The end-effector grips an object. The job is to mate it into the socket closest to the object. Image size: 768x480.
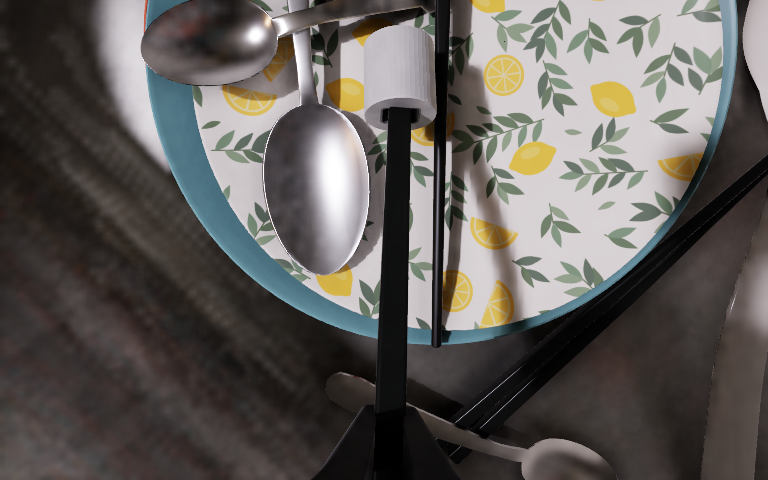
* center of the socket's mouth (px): (400, 115)
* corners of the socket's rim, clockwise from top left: (382, 108), (419, 108), (416, 122), (381, 122)
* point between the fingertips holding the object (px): (388, 425)
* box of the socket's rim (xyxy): [381, 108, 419, 122]
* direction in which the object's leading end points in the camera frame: [0.04, -0.90, 0.43]
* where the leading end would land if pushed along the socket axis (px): (399, 109)
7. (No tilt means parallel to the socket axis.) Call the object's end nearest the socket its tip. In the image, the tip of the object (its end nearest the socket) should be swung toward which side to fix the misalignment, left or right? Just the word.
left
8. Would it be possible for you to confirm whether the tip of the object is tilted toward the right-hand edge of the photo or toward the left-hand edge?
It is tilted toward the right-hand edge.
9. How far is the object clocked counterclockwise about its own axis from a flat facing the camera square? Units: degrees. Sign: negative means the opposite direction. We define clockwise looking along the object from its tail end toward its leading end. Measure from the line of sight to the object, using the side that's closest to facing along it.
-4.6
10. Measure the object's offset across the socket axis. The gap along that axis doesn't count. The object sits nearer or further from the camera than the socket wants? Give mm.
Nearer, 4.2 mm.
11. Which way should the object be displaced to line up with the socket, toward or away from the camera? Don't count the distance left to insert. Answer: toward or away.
away
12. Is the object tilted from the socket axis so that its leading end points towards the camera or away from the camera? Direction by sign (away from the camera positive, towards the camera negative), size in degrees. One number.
13.9
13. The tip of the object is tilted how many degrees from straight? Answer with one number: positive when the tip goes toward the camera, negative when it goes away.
-13.9°
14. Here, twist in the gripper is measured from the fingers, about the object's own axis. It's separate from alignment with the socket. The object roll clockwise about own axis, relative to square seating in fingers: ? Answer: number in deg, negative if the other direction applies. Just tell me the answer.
3.8
